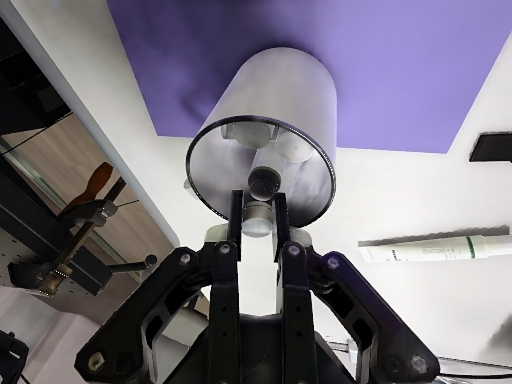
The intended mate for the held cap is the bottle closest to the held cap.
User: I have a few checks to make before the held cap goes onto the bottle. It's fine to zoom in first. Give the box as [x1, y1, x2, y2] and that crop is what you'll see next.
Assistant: [210, 160, 310, 260]
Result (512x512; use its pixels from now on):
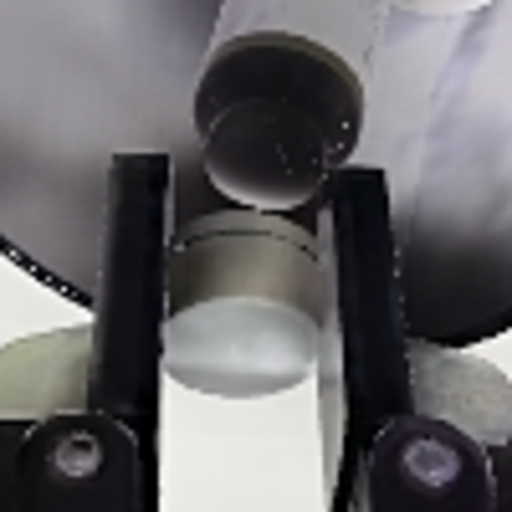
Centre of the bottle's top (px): (262, 167)
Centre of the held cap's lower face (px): (239, 264)
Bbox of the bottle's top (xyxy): [203, 123, 321, 209]
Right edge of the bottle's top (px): (320, 183)
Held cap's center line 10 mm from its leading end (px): (240, 328)
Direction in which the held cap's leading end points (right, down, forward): [0.00, -0.73, 0.69]
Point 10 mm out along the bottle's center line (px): (247, 221)
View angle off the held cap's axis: 50.9°
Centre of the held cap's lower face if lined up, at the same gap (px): (237, 256)
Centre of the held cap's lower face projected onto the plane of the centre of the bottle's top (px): (264, 176)
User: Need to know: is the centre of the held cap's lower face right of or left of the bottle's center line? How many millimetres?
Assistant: Right, 0.6 mm
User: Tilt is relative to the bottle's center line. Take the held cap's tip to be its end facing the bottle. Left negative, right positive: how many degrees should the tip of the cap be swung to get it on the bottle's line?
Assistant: 12.2°
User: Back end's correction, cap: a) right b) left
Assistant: b
